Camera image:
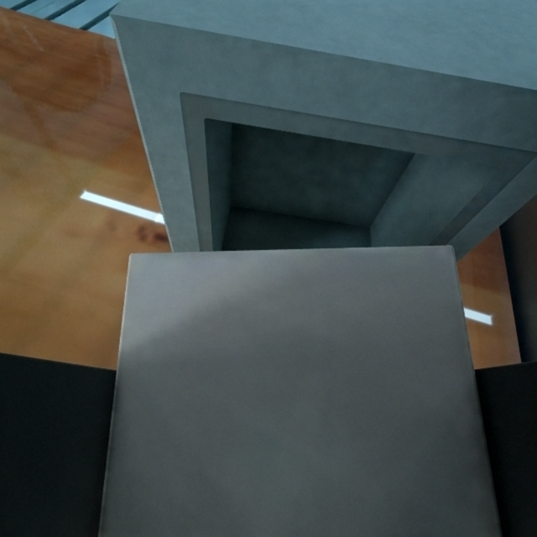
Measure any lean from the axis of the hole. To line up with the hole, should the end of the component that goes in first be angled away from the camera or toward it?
away

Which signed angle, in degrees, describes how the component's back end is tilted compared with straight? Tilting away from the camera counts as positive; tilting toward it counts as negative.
+18°

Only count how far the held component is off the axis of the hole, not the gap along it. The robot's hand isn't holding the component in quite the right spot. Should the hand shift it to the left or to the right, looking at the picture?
It should shift it to the right.

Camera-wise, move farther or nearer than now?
Nearer

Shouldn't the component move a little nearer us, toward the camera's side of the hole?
Yes

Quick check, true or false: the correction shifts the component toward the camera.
True

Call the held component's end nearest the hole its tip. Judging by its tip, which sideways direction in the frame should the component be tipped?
Right

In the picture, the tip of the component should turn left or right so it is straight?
right

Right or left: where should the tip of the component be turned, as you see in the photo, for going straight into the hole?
right
